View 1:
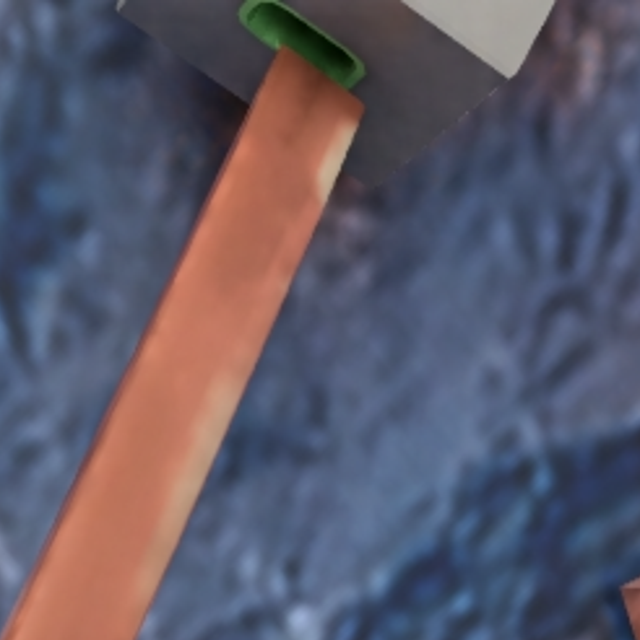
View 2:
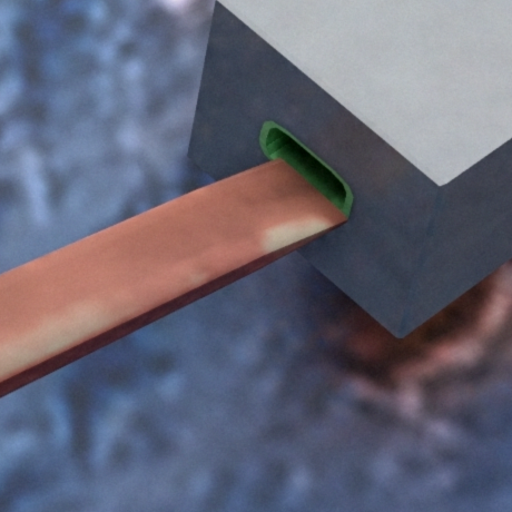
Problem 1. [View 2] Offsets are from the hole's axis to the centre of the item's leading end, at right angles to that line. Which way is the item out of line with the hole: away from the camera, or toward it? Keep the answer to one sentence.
It is out of line toward the camera.
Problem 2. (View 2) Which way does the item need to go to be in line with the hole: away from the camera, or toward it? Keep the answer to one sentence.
It needs to go away from the camera.
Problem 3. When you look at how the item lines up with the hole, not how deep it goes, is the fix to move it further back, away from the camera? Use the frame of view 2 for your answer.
Yes
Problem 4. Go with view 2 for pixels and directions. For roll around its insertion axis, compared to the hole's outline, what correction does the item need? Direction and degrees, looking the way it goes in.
Counterclockwise 2°
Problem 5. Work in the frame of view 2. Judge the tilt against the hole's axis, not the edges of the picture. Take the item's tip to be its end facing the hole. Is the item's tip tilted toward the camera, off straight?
No.
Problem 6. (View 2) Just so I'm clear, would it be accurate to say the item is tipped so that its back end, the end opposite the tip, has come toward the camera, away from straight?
Yes
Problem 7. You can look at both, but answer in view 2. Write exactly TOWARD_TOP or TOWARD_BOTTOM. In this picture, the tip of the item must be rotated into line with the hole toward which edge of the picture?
TOWARD_TOP
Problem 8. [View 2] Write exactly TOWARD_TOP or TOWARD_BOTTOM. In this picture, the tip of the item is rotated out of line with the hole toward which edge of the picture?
TOWARD_BOTTOM
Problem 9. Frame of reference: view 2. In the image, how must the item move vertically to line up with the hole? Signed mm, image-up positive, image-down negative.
+2 mm
